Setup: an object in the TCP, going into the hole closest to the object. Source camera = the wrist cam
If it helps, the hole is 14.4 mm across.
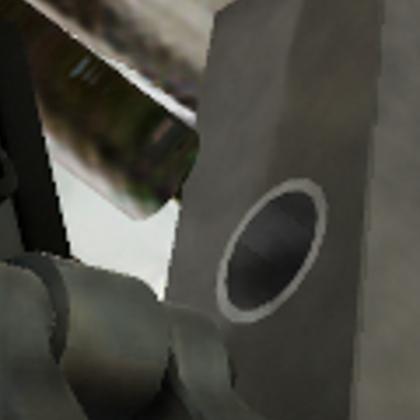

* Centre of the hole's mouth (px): [270, 249]
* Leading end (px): [163, 174]
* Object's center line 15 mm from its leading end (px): [59, 95]
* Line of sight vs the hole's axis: 59°
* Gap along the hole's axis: 14.3 mm
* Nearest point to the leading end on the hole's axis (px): [174, 180]
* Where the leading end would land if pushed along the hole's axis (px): [257, 241]
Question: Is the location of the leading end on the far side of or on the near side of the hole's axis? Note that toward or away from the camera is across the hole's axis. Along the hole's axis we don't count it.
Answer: Far side
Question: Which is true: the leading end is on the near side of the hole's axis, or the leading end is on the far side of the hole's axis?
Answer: Far side
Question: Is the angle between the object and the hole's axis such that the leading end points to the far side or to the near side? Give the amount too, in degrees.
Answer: Near side, 3°
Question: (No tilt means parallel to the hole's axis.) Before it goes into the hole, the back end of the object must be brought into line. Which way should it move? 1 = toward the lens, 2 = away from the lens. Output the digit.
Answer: 1
